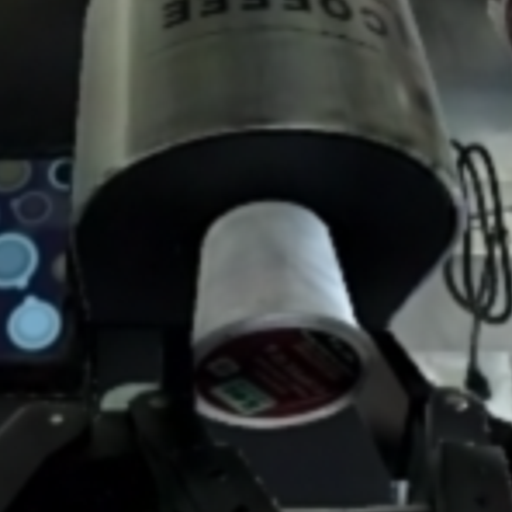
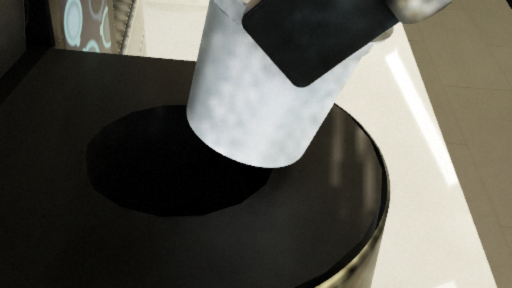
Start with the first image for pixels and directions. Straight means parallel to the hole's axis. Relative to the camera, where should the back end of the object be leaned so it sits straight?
Away from the camera
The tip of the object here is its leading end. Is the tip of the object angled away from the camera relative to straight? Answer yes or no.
yes
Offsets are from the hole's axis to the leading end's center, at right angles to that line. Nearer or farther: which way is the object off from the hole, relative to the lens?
Nearer
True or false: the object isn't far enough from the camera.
True
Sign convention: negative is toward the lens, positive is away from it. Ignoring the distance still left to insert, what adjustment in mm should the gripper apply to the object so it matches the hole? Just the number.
18.4
